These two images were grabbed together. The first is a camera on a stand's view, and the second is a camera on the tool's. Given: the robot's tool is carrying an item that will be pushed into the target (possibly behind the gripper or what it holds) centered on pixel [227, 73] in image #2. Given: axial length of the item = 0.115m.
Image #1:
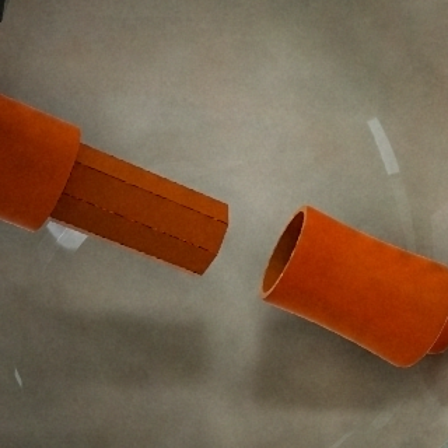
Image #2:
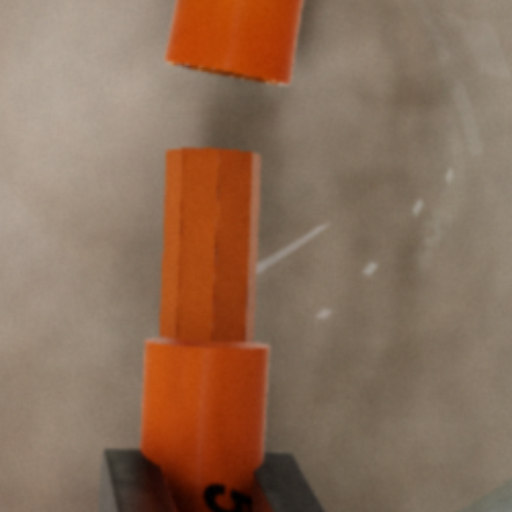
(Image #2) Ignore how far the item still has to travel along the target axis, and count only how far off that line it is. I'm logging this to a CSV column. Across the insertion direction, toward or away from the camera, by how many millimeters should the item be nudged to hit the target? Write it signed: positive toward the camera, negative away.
5.2
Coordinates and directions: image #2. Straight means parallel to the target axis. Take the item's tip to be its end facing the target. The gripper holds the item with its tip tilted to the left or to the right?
The tip is tilted to the left.
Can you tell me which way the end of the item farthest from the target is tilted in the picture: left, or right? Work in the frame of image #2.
Right
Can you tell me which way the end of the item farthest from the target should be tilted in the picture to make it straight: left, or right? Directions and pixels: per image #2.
Left
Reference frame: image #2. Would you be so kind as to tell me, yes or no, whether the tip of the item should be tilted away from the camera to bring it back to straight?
No
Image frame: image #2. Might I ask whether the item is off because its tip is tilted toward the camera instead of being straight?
No
